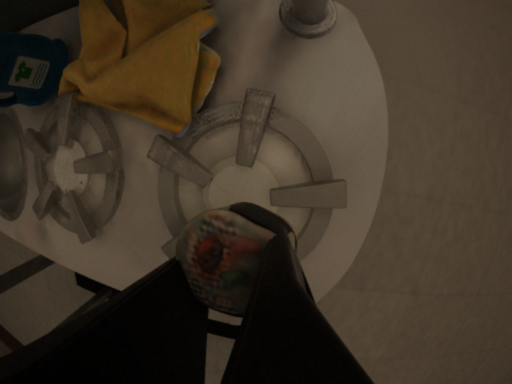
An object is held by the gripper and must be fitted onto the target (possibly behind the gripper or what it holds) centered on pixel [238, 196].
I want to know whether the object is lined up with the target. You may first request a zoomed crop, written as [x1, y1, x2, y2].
[160, 100, 380, 320]
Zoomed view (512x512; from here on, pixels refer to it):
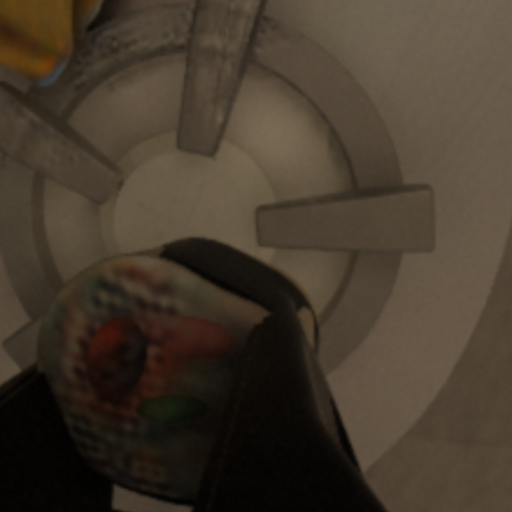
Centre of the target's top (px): [183, 225]
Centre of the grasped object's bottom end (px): [215, 341]
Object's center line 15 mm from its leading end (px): [194, 386]
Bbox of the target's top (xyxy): [113, 152, 256, 295]
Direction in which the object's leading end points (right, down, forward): [0.16, -0.19, 0.97]
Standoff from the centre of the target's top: 84.1 mm
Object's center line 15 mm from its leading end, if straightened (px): [196, 386]
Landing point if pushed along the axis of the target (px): [263, 225]
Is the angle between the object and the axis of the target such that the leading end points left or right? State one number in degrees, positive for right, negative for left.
1
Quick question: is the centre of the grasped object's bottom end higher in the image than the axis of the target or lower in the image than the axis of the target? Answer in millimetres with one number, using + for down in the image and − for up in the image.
-0.8
